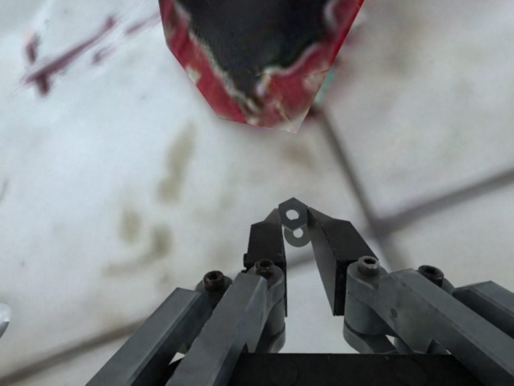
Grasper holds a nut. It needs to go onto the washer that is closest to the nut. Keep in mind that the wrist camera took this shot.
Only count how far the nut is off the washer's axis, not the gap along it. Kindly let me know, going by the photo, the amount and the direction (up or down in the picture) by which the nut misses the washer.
Up, 8.7 mm
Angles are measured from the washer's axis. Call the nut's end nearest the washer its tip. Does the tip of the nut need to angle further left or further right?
Further right
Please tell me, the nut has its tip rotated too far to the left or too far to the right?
Too far to the left.
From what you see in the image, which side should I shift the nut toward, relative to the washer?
The right
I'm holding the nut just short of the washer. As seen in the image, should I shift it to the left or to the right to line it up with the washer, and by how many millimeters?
To the right, 2.7 mm
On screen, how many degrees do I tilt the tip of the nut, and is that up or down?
9°, up
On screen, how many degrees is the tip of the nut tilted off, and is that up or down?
9°, down
